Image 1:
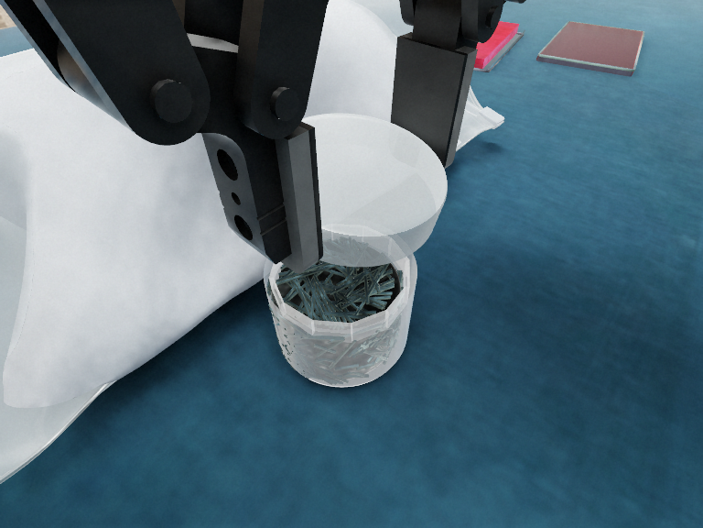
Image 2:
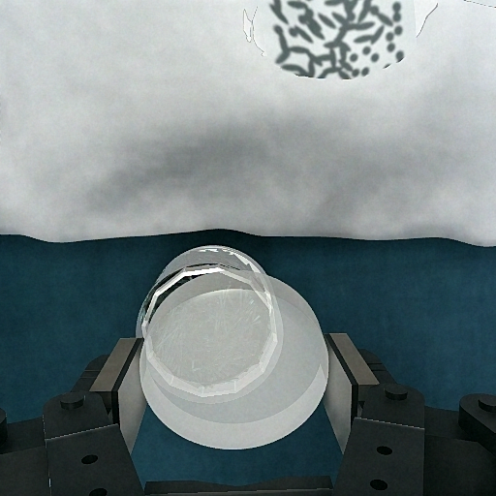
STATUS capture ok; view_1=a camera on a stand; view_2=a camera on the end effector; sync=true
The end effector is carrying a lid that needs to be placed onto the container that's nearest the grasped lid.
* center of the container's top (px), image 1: [340, 268]
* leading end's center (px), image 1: [350, 197]
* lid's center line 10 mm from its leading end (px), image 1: [355, 171]
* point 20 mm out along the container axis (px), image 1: [338, 222]
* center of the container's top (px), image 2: [210, 334]
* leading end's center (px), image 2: [234, 351]
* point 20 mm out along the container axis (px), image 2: [207, 356]
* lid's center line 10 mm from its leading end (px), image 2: [234, 370]
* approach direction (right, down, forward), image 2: [-0.03, -0.18, 0.98]
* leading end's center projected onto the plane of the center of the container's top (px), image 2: [234, 326]
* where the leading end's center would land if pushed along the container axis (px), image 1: [351, 251]
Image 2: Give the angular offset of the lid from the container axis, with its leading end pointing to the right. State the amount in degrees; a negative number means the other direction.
-1.3
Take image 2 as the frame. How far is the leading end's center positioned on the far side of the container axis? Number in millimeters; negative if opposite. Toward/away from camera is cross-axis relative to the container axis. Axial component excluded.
-3.5
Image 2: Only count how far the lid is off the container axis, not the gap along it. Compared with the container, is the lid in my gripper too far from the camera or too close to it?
It's too close to the camera.
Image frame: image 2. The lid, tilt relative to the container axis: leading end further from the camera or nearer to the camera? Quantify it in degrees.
nearer, 10.0°
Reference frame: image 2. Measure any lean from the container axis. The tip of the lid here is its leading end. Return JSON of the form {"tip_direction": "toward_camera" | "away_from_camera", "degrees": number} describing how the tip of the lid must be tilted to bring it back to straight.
{"tip_direction": "away_from_camera", "degrees": 10.0}
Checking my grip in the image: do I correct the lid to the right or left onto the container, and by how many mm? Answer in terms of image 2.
Left, 8.3 mm
